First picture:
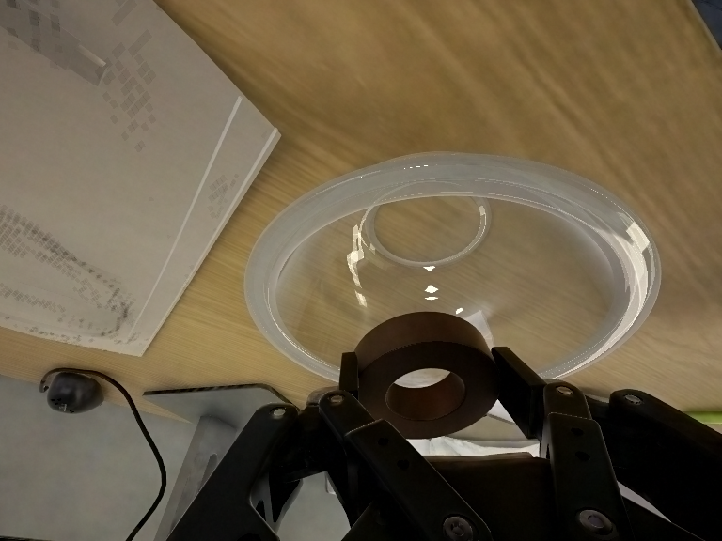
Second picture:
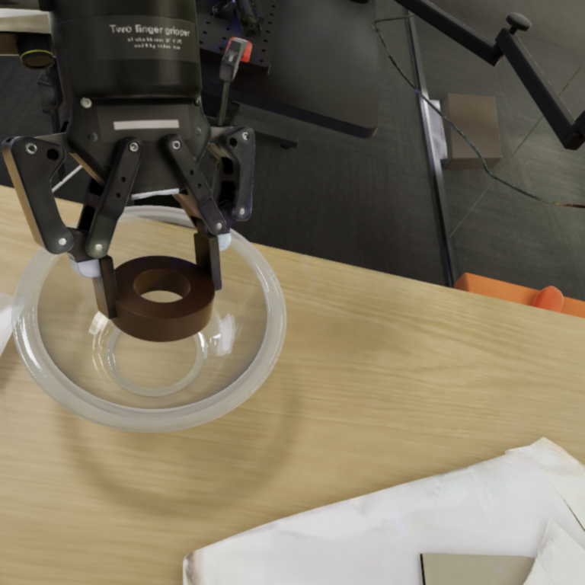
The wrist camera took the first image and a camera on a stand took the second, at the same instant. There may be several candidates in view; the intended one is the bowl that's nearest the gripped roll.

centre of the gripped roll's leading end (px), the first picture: [418, 363]
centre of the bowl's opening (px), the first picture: [431, 330]
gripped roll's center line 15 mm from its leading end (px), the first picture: [424, 389]
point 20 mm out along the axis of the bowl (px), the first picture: [433, 369]
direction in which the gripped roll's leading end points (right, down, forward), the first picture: [-0.03, -0.54, 0.84]
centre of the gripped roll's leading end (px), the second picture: [161, 307]
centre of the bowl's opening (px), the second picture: [160, 300]
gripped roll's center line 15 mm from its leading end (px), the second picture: [162, 289]
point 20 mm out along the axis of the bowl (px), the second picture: [161, 283]
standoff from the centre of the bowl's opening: 12 mm
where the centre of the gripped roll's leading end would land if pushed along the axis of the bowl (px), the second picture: [160, 316]
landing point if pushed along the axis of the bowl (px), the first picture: [418, 342]
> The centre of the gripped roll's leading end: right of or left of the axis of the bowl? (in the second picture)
right
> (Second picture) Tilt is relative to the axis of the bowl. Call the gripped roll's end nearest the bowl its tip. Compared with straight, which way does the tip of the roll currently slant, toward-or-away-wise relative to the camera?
Toward the camera
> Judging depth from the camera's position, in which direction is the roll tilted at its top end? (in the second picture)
Away from the camera's position
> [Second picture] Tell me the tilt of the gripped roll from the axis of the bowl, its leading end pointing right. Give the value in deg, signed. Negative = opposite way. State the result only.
1
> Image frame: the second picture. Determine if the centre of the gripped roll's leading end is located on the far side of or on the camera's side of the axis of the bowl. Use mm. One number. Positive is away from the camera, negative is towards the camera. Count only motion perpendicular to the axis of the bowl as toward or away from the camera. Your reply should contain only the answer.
-13
